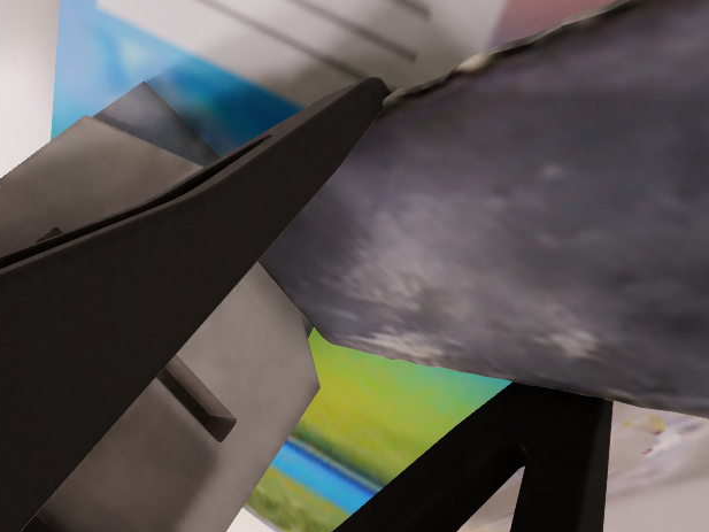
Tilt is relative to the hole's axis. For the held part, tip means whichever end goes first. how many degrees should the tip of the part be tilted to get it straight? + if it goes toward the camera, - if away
+8°

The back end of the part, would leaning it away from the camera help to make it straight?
Yes

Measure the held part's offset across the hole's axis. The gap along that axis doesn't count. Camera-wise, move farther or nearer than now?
Nearer

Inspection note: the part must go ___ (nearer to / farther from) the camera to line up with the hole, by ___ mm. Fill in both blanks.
Nearer to, 32.8 mm

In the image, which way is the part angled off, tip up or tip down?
Tip up

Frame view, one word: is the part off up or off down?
up

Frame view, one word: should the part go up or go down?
down
